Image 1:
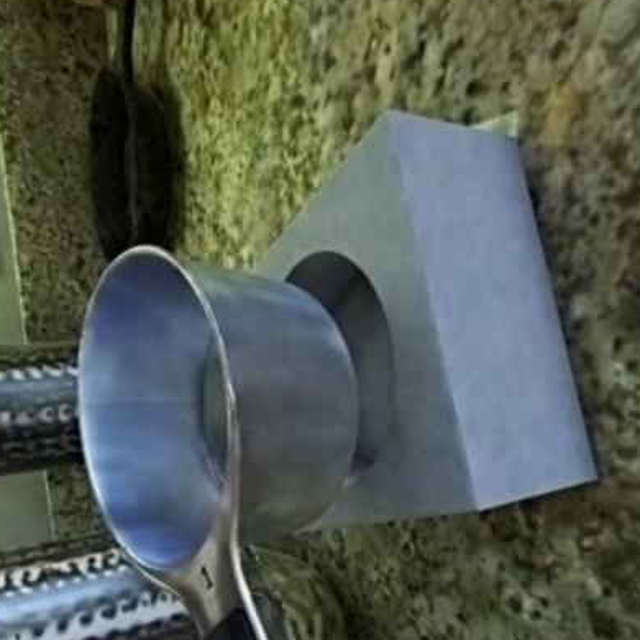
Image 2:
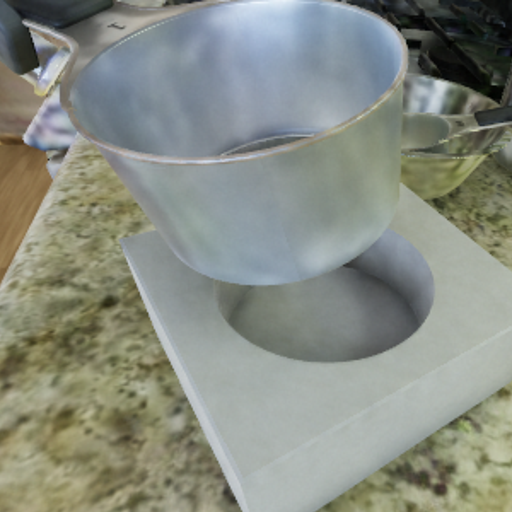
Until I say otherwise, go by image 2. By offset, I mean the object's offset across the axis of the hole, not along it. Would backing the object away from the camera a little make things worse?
Yes
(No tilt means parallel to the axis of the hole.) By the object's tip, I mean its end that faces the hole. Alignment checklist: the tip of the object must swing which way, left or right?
left
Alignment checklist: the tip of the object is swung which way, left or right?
right
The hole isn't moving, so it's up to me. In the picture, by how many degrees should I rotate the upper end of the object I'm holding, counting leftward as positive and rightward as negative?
-10°
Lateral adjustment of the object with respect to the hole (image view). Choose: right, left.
Right
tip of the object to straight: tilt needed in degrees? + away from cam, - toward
-6°
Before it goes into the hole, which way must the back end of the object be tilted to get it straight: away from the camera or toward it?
The back end must be tilted 6° away from the camera.
